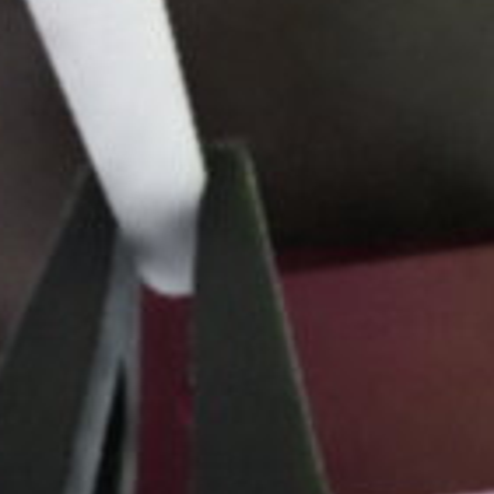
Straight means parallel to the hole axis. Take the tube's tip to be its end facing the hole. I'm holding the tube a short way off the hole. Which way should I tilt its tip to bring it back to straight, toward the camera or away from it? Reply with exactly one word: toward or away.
toward
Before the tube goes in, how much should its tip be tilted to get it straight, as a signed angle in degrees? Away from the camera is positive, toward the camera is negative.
-14°
